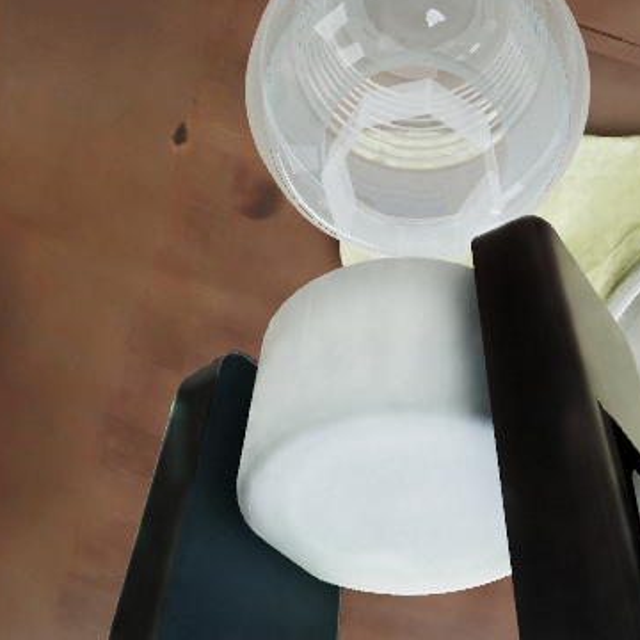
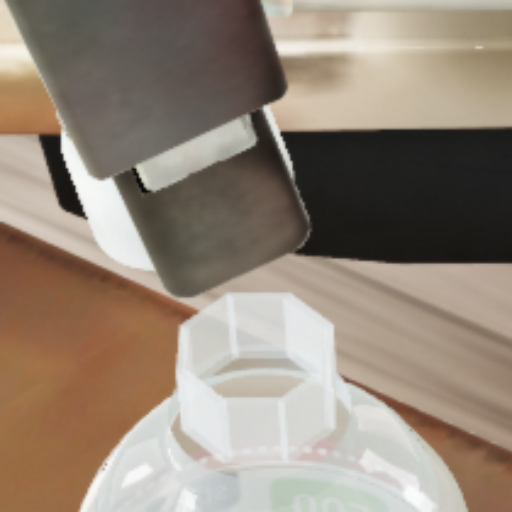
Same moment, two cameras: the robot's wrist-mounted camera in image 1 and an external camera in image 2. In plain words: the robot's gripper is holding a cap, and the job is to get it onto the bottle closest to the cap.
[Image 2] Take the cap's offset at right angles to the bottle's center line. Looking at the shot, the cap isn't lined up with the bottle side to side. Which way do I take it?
Right
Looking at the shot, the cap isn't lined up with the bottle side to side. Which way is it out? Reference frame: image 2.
Left
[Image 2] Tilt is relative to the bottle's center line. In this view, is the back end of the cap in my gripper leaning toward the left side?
Yes
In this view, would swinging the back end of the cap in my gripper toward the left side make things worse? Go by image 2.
Yes
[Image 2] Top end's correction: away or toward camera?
toward
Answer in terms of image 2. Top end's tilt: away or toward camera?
away
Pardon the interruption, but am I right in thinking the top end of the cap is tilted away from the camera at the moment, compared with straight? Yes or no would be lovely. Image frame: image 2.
Yes
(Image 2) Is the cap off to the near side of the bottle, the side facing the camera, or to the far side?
far
